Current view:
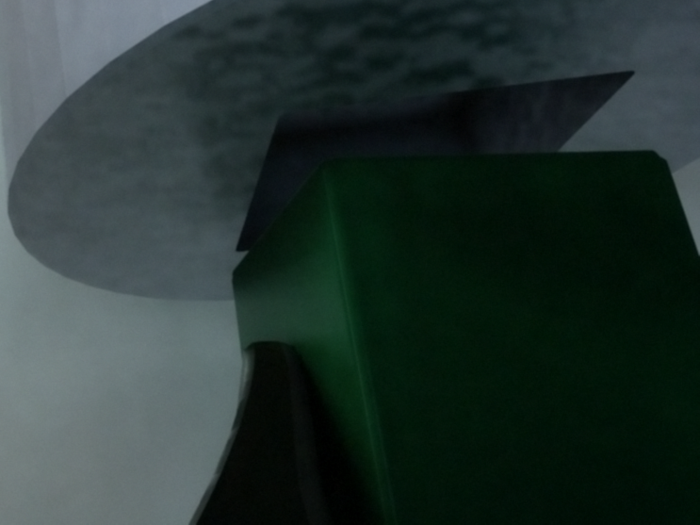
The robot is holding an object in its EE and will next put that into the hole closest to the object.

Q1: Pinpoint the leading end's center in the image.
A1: [420, 216]
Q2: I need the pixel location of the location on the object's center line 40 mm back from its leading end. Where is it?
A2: [480, 493]
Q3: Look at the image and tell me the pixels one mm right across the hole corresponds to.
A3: 6.3
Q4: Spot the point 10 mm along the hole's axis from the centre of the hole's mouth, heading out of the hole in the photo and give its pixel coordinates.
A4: [426, 230]
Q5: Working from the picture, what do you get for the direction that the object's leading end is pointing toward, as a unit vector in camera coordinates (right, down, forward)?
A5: [-0.11, -0.92, 0.38]
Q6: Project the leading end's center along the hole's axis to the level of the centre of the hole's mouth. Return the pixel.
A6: [404, 163]
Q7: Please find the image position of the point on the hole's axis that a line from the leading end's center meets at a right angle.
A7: [424, 225]
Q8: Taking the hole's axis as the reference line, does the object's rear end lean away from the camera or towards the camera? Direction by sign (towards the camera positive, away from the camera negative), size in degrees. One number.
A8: -1
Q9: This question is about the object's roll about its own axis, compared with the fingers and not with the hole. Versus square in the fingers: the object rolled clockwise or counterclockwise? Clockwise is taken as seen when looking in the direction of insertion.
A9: Clockwise
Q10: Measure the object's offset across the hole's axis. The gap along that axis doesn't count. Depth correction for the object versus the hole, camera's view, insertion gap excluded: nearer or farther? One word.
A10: farther
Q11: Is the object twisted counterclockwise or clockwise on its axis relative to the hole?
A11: Clockwise
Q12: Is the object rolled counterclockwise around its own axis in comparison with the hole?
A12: No
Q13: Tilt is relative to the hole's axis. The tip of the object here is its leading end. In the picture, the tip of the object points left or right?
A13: right
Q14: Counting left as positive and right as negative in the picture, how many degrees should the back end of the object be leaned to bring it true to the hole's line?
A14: -5°
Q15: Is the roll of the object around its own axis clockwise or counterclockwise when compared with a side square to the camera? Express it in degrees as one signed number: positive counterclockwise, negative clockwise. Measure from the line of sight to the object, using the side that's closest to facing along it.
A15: -28
